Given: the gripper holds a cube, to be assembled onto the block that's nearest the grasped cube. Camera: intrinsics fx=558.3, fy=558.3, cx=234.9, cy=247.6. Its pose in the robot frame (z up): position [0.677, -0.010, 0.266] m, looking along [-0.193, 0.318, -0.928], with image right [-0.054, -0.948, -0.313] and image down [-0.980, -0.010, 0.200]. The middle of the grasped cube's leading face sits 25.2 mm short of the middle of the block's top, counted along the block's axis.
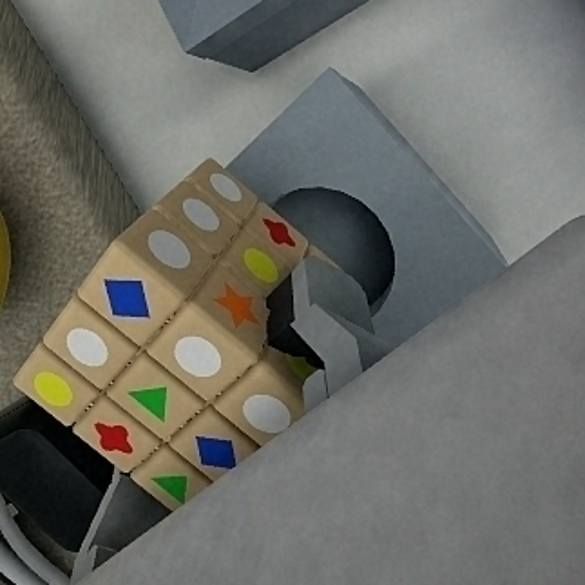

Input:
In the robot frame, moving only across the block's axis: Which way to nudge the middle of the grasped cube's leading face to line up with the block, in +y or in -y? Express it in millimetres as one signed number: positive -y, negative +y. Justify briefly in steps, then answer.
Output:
Move right ≈ 22.3 mm, along [-0.06, -1.00, 0.00]
Move down in the image ≈ -0.5 mm, along [-1.00, 0.06, 0.00]
y: 22.3 × -1.0 + -0.5 × 0.06 = -22.3 mm
So: 22.3

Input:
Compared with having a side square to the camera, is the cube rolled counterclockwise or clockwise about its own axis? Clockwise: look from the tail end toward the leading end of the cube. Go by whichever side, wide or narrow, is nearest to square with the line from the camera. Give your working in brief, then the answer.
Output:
Across its leading end, its midline runs from [160, 219] to [298, 336]
Square to the camera, that would run from [154, 229] to [307, 327]
So it's rolled about 9° clockwise
So: Clockwise

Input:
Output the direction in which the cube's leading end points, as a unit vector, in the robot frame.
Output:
[0.25, -0.01, -0.97]

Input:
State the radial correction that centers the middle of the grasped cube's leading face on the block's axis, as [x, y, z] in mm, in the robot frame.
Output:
[-0.8, -22.3, 0.0]

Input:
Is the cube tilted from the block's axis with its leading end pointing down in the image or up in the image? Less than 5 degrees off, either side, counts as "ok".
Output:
Up

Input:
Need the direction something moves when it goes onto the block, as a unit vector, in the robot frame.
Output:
[0.00, 0.00, -1.00]

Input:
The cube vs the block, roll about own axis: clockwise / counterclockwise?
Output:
Counterclockwise

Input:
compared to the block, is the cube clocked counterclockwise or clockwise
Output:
counterclockwise

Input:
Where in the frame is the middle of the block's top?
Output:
[315, 263]

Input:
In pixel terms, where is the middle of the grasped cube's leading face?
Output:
[230, 278]

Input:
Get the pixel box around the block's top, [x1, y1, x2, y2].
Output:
[144, 65, 524, 434]

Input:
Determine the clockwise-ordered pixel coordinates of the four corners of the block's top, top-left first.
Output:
[144, 243], [330, 65], [524, 288], [302, 434]

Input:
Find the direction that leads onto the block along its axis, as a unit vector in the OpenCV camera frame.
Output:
[0.31, -0.20, 0.93]

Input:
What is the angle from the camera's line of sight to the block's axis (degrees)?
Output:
17

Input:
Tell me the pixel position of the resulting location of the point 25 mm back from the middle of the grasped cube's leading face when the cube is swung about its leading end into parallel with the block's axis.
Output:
[200, 301]

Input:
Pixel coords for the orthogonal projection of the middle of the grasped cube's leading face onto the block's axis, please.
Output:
[300, 282]

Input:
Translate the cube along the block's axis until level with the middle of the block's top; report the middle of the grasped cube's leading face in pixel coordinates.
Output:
[253, 260]
